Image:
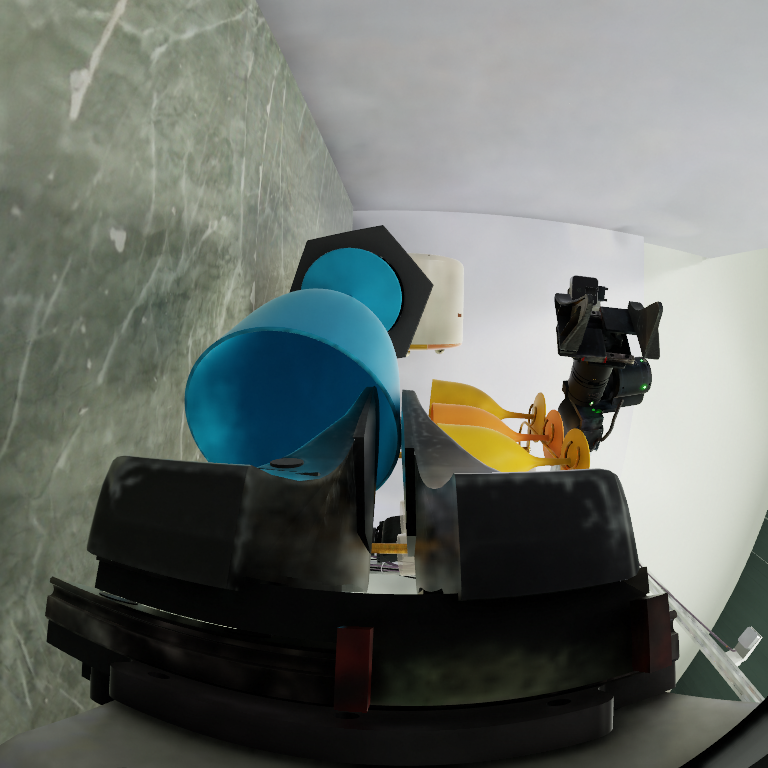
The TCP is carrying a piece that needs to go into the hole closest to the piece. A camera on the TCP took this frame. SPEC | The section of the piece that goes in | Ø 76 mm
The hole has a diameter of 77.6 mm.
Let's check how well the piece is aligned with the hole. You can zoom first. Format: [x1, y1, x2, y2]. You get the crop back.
[150, 150, 520, 520]
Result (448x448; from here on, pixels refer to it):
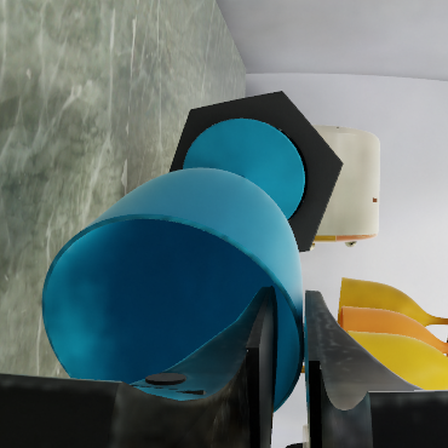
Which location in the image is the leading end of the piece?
(242, 178)
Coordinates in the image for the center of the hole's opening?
(249, 178)
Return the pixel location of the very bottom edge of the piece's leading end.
(246, 234)
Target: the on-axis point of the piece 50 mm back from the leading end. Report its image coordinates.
(228, 206)
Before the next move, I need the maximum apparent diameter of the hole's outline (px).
115 px
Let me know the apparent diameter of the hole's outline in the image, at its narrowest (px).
114 px
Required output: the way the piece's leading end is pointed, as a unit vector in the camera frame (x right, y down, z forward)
[0.07, -0.50, 0.86]
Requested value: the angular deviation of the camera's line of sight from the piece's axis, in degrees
19°
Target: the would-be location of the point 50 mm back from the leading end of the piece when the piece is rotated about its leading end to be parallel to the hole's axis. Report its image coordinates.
(228, 181)
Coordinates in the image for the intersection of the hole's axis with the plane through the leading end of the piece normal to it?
(244, 179)
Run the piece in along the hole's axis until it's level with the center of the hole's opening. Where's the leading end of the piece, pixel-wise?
(247, 177)
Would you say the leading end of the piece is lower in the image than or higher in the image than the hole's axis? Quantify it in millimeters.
Higher, 0.7 mm
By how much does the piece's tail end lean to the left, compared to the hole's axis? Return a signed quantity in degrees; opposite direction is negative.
0
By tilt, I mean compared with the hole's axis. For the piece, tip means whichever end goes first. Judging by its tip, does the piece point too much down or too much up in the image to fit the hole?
up
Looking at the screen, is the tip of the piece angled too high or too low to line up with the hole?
Too high
